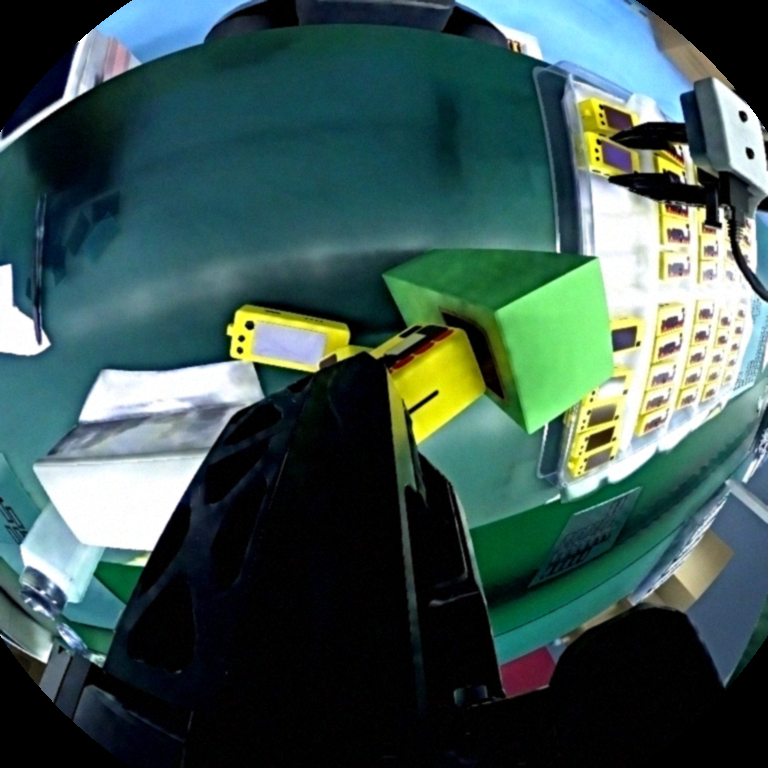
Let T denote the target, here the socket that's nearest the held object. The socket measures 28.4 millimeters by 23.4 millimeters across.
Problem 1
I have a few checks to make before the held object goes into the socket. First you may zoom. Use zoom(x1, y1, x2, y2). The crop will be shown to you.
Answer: zoom(350, 260, 520, 430)
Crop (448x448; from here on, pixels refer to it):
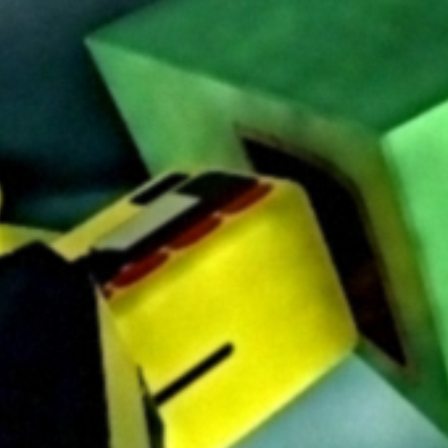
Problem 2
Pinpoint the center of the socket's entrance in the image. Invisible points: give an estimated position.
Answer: (320, 242)
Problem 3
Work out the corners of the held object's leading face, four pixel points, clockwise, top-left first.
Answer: (181, 158), (308, 177), (369, 342), (241, 292)
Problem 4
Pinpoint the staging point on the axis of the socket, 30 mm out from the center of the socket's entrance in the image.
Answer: (88, 370)
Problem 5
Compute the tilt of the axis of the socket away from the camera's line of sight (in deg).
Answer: 74
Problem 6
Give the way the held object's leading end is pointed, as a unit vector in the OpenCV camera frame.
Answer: [0.81, -0.55, 0.20]
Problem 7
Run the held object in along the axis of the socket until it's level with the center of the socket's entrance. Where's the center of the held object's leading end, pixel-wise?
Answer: (309, 222)
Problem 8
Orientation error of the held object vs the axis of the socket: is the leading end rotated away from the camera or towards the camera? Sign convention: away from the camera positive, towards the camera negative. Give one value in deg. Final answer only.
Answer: 12
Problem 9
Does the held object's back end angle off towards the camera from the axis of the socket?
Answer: yes
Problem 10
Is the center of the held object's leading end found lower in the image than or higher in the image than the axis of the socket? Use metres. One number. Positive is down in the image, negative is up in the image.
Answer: -0.003
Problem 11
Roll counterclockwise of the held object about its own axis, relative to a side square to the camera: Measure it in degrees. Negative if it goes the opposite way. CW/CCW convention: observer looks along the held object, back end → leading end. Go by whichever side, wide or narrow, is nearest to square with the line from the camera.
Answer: -27
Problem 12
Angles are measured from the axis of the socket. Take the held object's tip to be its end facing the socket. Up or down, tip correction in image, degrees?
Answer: Down 6°
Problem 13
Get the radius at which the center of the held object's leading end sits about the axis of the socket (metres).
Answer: 0.003
